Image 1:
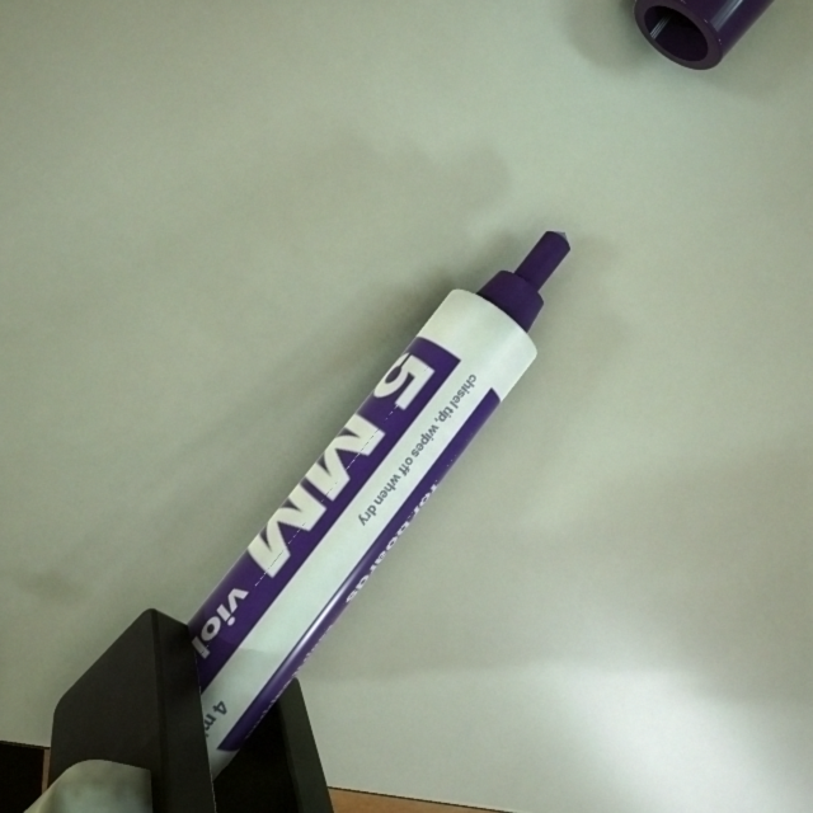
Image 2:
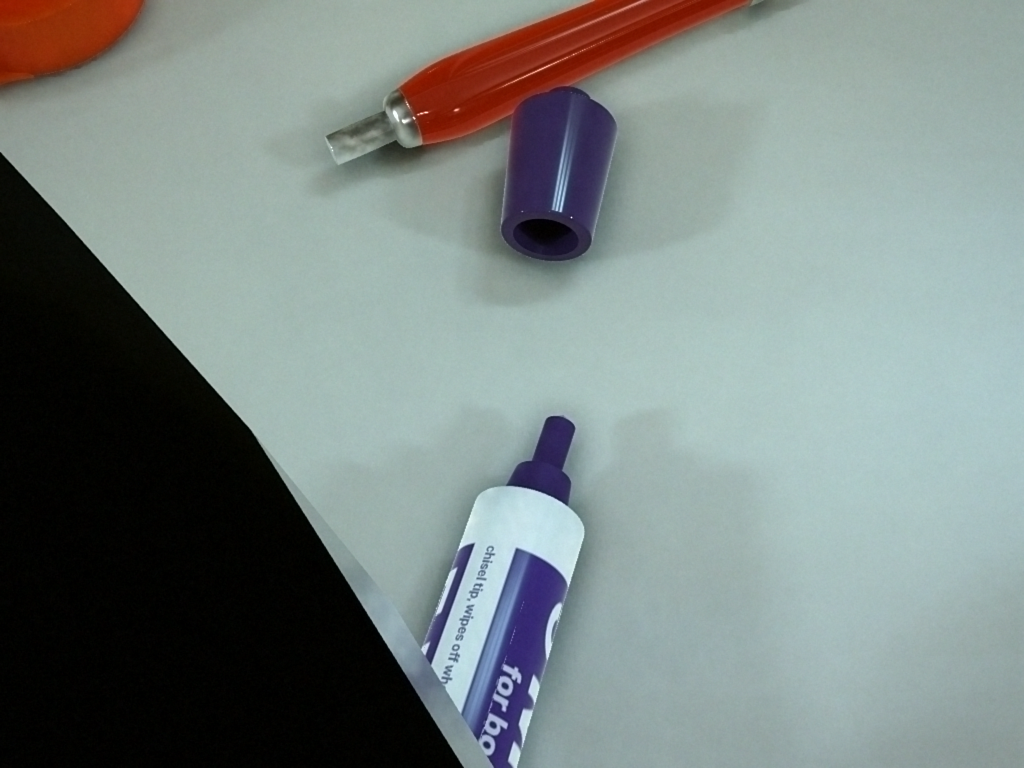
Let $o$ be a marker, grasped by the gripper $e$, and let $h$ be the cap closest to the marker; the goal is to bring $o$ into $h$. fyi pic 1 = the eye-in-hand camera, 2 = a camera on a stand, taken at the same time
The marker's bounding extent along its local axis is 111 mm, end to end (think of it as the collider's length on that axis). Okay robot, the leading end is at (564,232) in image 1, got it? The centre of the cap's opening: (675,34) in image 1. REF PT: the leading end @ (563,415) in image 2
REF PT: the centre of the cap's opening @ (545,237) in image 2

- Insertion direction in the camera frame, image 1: [0.60, -0.79, -0.11]
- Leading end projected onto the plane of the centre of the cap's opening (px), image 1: (690,69)
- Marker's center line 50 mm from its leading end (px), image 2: (466,710)
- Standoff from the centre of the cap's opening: 31 mm
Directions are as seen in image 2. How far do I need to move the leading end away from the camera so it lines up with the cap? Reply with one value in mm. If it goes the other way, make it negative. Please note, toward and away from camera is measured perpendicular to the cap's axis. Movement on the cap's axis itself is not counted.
-1
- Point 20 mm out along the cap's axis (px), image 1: (590,145)
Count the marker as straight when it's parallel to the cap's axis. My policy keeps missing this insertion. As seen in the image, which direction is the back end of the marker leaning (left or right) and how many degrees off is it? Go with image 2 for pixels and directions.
Left, 8 degrees
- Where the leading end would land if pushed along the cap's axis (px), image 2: (588,247)
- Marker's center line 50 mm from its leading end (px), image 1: (373,478)
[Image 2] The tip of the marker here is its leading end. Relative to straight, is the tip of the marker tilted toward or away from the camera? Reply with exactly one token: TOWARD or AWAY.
AWAY
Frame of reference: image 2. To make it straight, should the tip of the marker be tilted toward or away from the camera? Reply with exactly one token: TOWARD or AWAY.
TOWARD
